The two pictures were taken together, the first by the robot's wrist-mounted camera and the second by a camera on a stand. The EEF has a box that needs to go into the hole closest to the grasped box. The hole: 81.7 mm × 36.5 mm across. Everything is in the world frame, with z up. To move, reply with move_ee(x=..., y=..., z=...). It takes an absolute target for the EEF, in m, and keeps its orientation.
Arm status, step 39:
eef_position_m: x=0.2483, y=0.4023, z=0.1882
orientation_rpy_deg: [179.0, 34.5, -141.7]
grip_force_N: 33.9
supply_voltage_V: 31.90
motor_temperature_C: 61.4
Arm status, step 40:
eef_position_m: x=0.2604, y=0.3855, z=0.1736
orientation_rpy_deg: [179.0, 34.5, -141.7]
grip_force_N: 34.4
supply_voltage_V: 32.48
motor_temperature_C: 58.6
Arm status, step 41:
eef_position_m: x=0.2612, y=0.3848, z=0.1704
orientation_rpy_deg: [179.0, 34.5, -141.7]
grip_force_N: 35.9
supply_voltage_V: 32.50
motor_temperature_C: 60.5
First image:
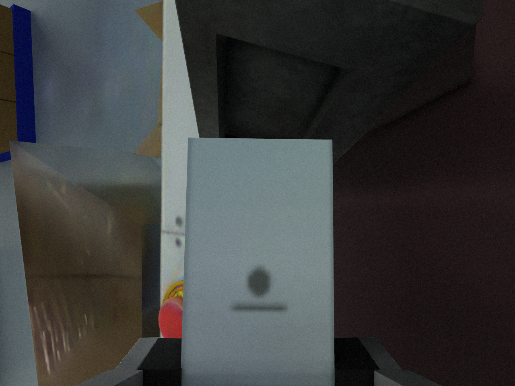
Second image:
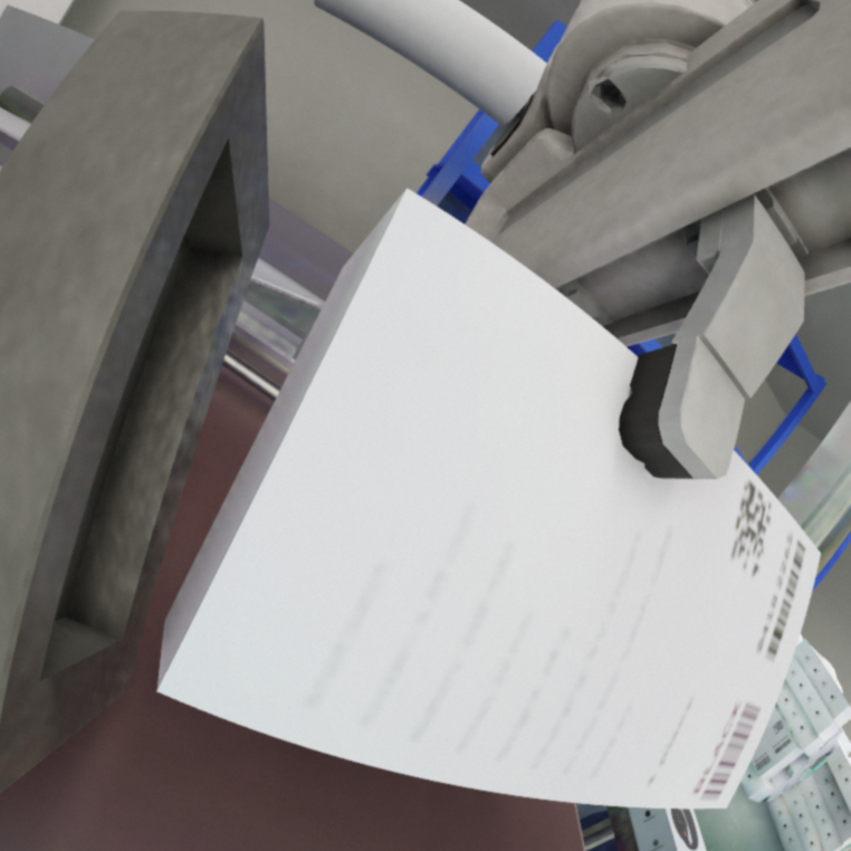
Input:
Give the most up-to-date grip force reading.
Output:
35.9 N
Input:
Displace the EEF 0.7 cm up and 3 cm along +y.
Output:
move_ee(x=0.2612, y=0.4148, z=0.1774)
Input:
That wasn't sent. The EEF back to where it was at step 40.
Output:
move_ee(x=0.2604, y=0.3855, z=0.1736)
